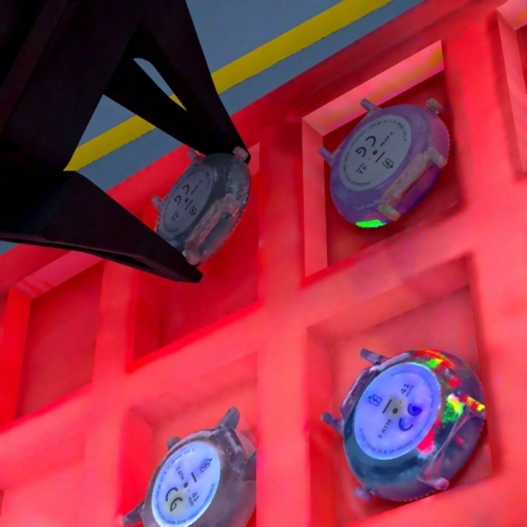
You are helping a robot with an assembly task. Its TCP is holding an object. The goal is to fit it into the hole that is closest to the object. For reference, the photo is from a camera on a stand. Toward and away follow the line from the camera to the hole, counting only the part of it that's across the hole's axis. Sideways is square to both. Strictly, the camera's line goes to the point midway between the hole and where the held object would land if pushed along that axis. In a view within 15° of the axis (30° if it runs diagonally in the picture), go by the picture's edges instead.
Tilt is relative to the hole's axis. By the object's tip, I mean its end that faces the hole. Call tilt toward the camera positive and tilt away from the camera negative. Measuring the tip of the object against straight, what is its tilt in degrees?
+7°

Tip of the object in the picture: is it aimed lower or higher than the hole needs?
higher

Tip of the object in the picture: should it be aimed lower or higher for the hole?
lower

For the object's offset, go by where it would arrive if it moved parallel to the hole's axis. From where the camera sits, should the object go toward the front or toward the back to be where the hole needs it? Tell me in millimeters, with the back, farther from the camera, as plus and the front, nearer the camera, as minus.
+2.0 mm

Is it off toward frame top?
Yes
